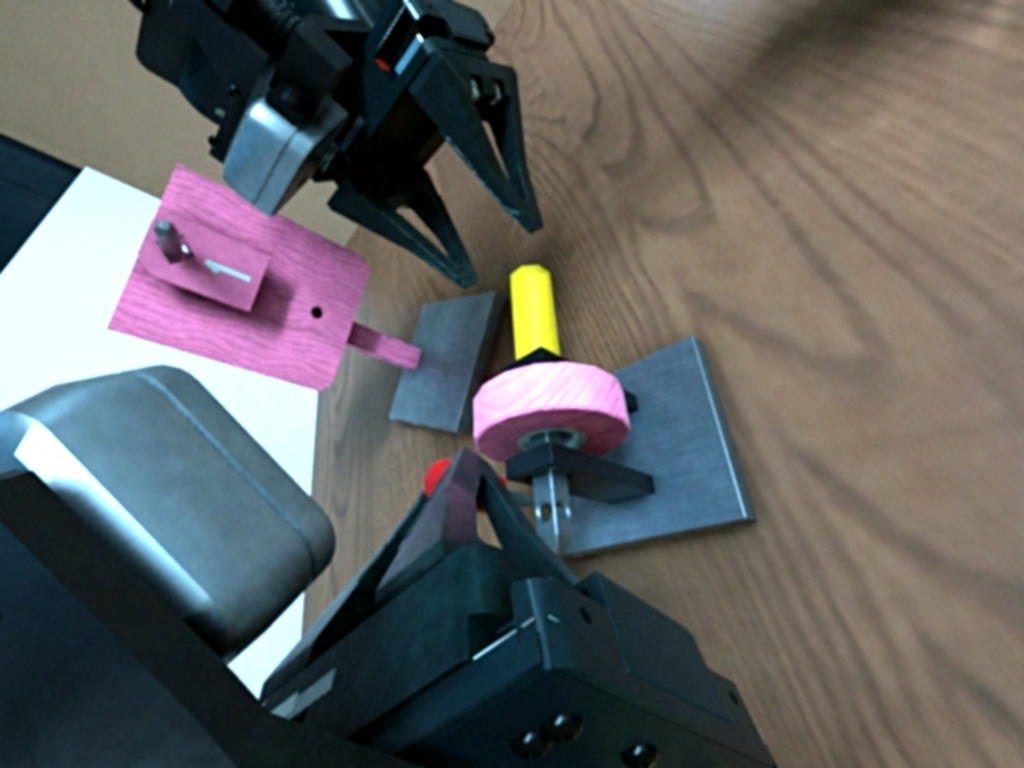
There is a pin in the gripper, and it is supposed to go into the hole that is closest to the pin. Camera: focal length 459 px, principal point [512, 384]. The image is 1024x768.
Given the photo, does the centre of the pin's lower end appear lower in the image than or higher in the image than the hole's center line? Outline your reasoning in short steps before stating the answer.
Leading end at [531, 502], hole at [544, 511]
Gap along the axis ≈ 2.3 mm
Pushed straight in, it lands at [535, 503]
Its miss has a component of 6.5 px up in the image
Scale that way ≈ 2.41 px/mm
Offset = 6.5 / 2.41 = 2.7 mm
Answer: higher
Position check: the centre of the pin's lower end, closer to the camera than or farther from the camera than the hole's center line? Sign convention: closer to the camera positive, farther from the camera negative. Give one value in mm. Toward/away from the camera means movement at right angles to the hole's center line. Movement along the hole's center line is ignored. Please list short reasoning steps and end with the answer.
Leading end at [531, 502], hole at [544, 511]
Gap along the axis ≈ 2.3 mm
Pushed straight in, it lands at [535, 503]
Its miss has a component of 10.2 px farther from the camera
Scale that way ≈ 1.7 px/mm
Offset = 10.2 / 1.7 = 6.0 mm
Answer: -6.0
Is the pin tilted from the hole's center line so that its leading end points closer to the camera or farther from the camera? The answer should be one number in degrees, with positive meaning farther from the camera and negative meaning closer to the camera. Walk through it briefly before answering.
Leading end at [531, 502]
10 mm back along its center line: [518, 499]
If it were straight, that would be at [515, 499]
The difference has a component of 2.9 px closer to the camera
At about 1.65 px/mm, that's 2.9 / 1.65 = 1.8 mm
Its rear end leans asin(1.8 / 10) = 10° that way, so its leading end points farther from the camera
Answer: 10
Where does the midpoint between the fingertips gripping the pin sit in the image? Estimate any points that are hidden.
[459, 471]
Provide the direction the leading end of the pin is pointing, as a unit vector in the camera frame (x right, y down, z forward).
[0.59, 0.32, 0.74]
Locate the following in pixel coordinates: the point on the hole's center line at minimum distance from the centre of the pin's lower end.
[540, 510]
